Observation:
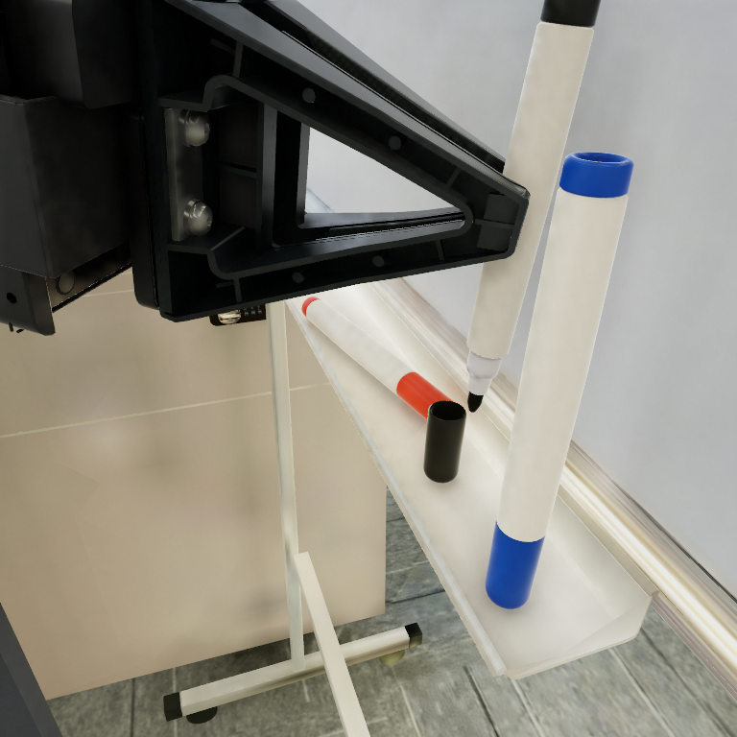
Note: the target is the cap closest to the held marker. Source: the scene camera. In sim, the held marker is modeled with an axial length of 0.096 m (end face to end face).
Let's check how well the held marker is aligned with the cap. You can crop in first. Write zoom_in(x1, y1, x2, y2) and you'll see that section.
zoom_in(360, 270, 560, 470)
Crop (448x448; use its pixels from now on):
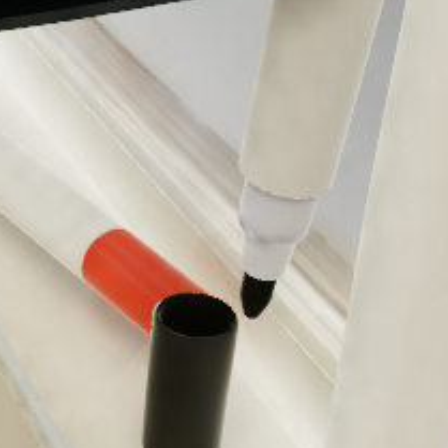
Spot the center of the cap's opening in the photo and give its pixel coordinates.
(196, 315)
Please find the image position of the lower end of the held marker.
(250, 317)
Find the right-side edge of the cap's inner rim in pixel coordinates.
(232, 319)
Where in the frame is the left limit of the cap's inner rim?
(159, 311)
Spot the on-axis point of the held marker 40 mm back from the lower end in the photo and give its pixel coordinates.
(324, 11)
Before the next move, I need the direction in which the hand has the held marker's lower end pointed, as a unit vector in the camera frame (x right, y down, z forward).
[-0.10, 0.84, 0.54]
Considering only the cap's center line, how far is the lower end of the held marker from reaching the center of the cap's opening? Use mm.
3 mm
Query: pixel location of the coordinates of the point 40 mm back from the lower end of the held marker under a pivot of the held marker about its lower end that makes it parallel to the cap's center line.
(285, 5)
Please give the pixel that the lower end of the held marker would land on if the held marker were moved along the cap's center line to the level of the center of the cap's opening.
(248, 334)
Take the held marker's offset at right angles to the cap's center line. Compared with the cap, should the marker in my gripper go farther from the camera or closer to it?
It should go farther from the camera.
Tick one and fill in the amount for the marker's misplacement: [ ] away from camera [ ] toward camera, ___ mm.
Toward camera, 3 mm
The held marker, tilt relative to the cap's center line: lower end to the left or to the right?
Left
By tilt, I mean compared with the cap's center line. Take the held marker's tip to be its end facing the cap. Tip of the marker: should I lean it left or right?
Right.
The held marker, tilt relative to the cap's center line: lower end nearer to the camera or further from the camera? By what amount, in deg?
Further, 1°
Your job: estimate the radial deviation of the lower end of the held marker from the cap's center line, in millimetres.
7 mm
